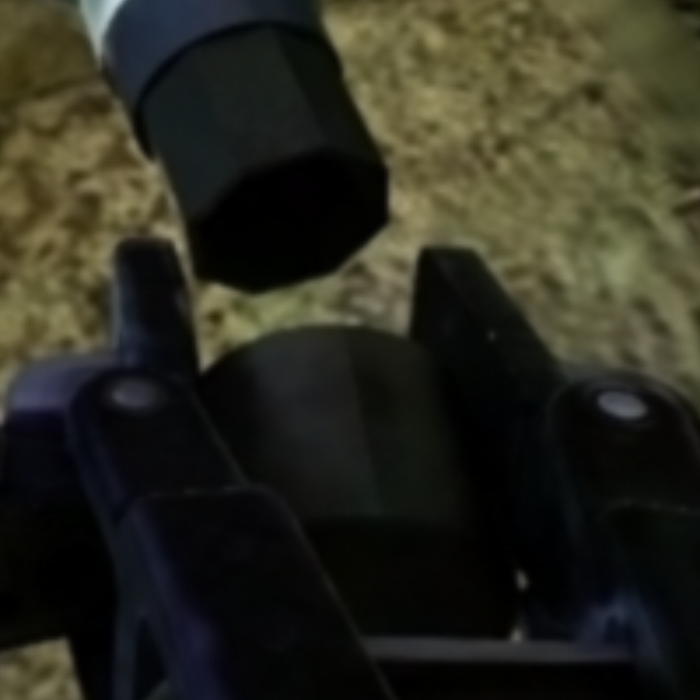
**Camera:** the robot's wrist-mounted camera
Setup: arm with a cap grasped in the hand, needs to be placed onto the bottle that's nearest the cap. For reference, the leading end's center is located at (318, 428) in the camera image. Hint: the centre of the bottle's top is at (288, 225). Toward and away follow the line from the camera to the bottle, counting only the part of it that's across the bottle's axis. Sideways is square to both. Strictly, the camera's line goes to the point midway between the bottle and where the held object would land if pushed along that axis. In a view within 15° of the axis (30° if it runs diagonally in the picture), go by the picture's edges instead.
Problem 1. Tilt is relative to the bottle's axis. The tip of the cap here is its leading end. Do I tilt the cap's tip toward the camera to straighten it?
Yes.
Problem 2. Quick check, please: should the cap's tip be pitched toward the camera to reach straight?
Yes
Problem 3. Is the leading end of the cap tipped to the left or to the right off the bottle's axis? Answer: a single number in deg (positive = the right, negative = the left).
8
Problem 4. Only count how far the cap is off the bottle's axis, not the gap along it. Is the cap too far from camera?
Yes
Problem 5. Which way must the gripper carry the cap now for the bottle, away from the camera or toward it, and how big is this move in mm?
Toward the camera, 5.3 mm.
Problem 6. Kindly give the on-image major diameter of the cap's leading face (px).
292
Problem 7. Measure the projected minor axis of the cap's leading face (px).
199
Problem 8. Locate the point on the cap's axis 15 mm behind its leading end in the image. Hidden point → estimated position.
(338, 537)
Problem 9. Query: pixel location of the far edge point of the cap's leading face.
(351, 517)
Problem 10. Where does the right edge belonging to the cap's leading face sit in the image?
(462, 391)
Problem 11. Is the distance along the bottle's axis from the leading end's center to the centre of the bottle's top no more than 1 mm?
No
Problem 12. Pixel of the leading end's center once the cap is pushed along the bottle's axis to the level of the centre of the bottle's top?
(255, 265)
